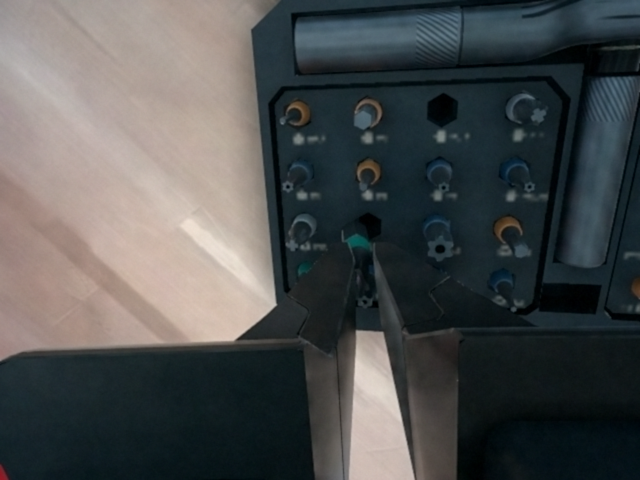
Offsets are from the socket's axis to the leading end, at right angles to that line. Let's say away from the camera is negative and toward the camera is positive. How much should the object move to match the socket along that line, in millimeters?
+2.0 mm

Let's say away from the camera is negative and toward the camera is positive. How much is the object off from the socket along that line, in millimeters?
-2.0 mm

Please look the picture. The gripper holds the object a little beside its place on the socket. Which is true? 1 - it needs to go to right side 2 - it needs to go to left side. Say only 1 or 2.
1

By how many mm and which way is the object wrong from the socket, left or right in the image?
3.5 mm left

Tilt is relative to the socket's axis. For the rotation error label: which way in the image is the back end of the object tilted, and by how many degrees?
Right, 11.3°

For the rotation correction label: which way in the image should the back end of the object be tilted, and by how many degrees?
Left, 11.3°

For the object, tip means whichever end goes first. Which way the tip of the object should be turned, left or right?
It should be turned to the right.
